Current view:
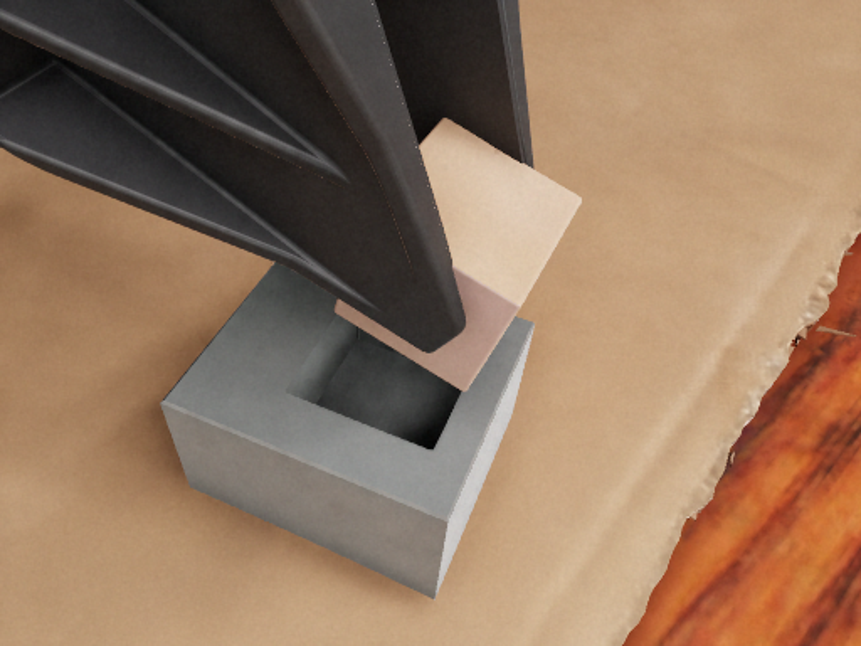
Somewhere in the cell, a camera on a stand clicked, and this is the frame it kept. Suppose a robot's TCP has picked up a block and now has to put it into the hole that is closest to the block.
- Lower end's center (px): [433, 301]
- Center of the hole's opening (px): [391, 361]
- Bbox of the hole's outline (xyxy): [283, 285, 490, 451]
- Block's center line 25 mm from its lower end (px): [472, 219]
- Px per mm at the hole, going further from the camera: 4.1
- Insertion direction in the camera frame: [-0.06, 0.66, 0.75]
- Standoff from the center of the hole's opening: 6.4 mm
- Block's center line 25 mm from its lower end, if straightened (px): [442, 202]
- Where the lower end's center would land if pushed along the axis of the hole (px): [431, 323]
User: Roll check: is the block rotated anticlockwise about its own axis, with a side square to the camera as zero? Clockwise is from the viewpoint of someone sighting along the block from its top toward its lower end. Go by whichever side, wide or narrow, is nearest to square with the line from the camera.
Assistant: No
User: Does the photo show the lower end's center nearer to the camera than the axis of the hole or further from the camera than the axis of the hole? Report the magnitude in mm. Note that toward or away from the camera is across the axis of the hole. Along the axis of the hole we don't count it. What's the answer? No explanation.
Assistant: Further, 10.5 mm
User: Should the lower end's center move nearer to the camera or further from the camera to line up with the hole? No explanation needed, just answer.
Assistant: Nearer
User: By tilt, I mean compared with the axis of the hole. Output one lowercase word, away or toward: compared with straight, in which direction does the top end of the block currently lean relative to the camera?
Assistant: toward
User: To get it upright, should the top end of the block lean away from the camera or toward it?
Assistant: away
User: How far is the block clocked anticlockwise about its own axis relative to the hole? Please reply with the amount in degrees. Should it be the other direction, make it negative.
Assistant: -4
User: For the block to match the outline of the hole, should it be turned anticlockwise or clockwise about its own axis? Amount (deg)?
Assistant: Anticlockwise, 4°
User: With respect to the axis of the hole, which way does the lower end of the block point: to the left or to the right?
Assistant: Left
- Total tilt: 14°
